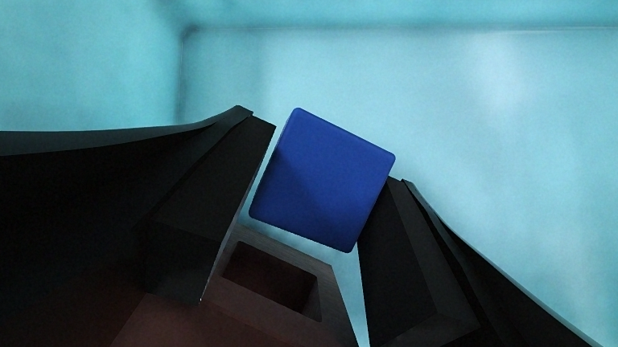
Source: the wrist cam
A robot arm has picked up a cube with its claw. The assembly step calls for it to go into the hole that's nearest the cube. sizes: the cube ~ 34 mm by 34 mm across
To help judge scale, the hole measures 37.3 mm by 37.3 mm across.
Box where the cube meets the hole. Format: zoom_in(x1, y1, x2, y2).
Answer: zoom_in(140, 77, 410, 347)
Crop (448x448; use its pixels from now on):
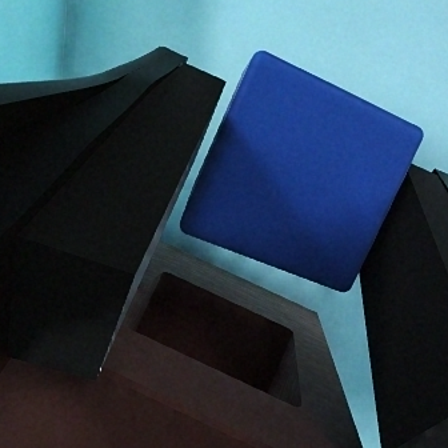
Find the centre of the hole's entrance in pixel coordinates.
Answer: (217, 324)
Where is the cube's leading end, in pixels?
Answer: (258, 235)
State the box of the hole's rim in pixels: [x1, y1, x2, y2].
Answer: [99, 270, 302, 410]
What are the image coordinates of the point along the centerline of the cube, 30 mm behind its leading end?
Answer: (315, 110)
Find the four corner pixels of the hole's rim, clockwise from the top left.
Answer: (99, 314), (164, 270), (293, 330), (302, 410)
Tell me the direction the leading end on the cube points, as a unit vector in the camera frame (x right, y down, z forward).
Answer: [-0.41, 0.91, 0.07]
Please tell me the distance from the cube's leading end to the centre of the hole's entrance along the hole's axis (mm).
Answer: 20.7 mm
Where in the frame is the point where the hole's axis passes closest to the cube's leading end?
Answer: (257, 235)
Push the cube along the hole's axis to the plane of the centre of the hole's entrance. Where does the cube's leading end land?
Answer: (217, 324)
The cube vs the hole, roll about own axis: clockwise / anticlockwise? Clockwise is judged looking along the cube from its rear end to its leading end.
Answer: anticlockwise
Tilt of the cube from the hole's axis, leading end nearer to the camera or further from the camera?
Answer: further
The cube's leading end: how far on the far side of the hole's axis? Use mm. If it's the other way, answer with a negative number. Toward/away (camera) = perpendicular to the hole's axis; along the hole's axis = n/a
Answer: 0.0
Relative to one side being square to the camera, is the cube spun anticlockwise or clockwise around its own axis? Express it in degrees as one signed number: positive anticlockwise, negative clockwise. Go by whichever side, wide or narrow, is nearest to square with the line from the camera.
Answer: 13
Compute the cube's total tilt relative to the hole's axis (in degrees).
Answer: 9°
